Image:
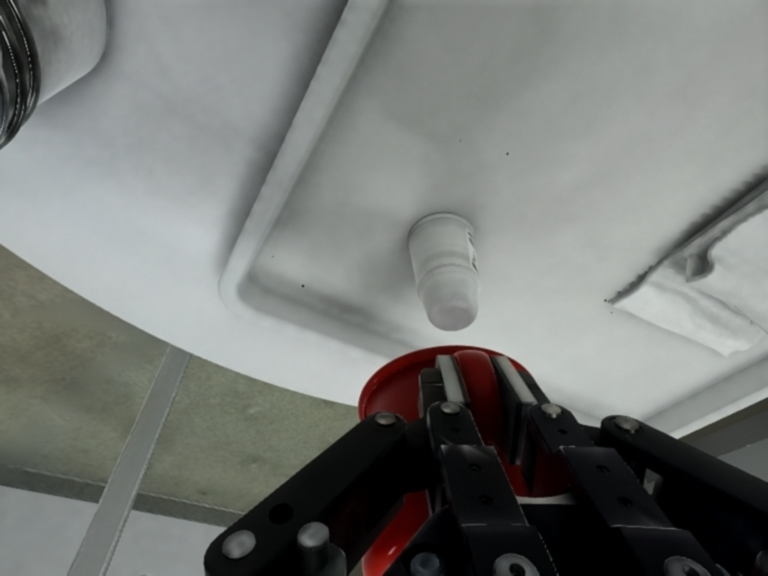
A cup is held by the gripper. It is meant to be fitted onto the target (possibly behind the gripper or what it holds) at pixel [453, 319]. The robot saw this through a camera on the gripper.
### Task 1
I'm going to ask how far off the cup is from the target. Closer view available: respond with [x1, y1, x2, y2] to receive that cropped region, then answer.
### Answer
[300, 200, 610, 510]
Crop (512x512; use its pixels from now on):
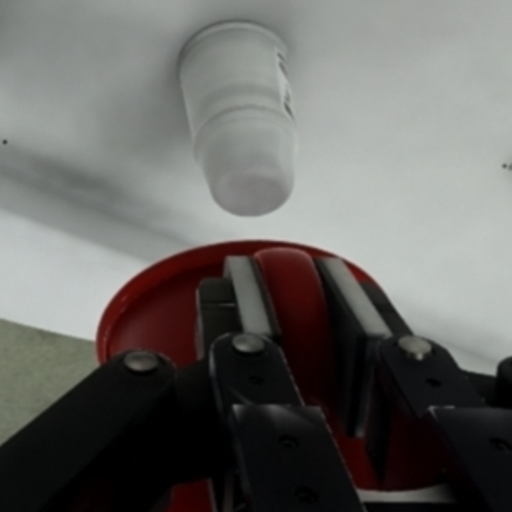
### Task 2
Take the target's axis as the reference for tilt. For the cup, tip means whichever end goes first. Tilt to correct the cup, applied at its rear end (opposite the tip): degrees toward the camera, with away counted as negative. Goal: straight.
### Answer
-7°
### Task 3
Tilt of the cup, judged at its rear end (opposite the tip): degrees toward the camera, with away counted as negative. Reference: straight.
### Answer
7°
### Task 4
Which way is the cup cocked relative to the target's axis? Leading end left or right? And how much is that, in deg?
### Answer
1° left
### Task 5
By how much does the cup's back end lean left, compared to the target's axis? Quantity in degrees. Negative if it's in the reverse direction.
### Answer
-1
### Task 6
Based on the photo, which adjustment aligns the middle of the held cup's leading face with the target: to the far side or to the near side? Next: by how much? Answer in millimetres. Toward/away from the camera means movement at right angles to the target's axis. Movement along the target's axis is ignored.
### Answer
18.0 mm to the near side
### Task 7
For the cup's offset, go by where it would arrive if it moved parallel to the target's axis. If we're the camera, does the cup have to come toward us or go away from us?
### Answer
toward us
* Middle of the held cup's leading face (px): x=243, y=340
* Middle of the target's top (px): x=253, y=196
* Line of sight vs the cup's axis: 53°
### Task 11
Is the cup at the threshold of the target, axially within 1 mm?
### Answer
No
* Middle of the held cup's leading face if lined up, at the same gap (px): x=270, y=304
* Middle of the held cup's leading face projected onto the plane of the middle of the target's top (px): x=230, y=233
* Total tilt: 7°
